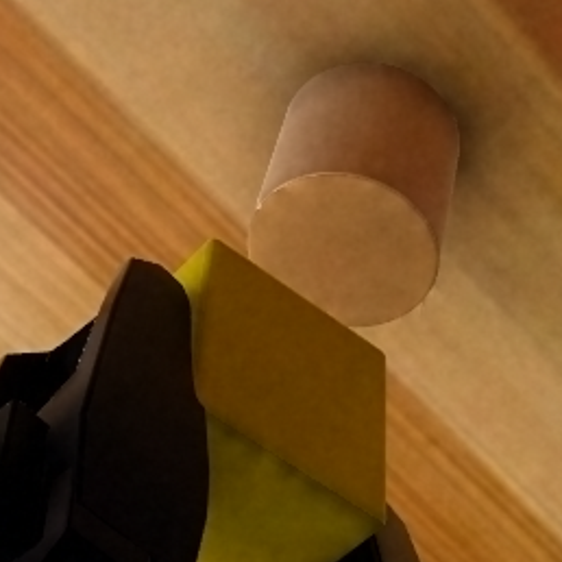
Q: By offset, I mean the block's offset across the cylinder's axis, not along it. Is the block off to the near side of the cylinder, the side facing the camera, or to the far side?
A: near

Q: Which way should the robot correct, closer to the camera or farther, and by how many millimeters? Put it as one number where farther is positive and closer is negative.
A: +7 mm

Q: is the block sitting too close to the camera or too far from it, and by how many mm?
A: too close to the camera, 7 mm

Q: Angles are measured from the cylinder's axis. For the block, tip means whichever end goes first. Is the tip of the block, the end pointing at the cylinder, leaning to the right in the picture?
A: No

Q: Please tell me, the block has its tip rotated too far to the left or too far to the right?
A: Too far to the left.

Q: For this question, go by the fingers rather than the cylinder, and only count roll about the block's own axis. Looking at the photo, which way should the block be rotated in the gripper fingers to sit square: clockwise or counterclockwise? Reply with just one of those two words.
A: clockwise

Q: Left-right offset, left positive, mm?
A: 11 mm

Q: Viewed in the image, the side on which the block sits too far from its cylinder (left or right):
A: Left

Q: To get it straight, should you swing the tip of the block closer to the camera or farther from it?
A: closer

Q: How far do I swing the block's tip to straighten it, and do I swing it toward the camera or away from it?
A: 2°, toward the camera

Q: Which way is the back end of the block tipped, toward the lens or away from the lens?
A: Toward the lens
